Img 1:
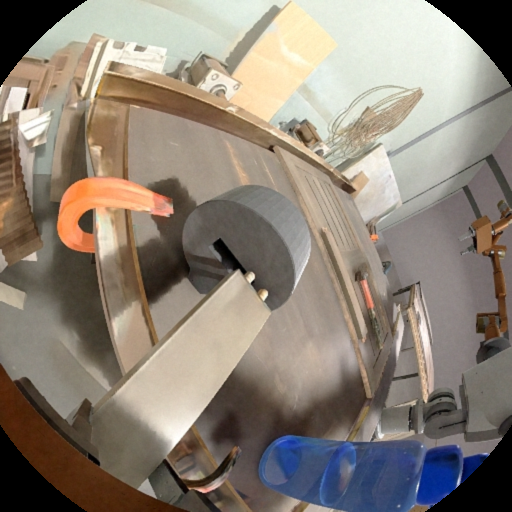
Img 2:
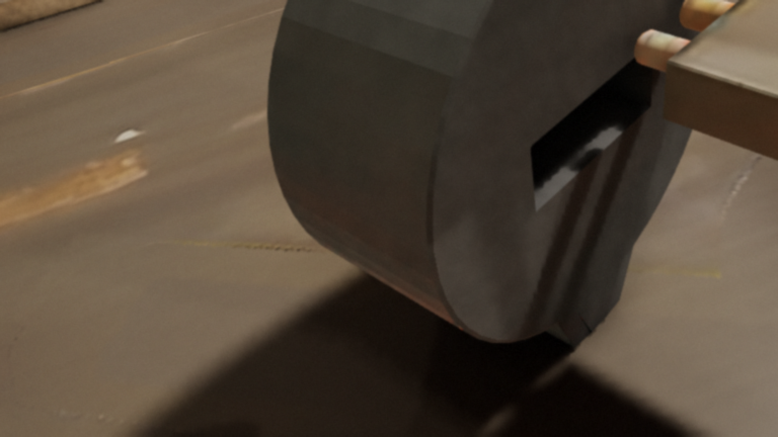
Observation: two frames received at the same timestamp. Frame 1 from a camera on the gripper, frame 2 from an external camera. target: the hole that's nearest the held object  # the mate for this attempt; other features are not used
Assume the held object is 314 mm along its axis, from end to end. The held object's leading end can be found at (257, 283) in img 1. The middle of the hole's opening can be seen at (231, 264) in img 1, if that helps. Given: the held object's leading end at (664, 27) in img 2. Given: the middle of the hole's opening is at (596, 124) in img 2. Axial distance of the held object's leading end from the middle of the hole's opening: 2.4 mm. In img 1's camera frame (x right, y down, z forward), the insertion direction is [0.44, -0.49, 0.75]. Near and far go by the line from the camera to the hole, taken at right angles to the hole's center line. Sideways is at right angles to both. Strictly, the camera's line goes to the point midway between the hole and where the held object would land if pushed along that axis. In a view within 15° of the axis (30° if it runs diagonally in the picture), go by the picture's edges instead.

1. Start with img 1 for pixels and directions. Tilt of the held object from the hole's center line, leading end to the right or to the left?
Right
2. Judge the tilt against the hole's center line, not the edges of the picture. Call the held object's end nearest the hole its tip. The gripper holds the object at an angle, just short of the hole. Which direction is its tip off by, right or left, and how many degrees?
Right, 2 degrees
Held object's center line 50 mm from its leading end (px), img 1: (225, 322)
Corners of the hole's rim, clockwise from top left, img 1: (208, 246), (220, 237), (255, 282), (241, 288)
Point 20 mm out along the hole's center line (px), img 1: (218, 276)
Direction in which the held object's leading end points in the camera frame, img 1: [0.47, -0.48, 0.74]
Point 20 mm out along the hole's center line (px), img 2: (670, 150)
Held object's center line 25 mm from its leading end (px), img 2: (762, 55)
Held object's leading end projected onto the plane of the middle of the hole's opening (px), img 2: (656, 25)
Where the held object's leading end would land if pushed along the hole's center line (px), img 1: (259, 281)
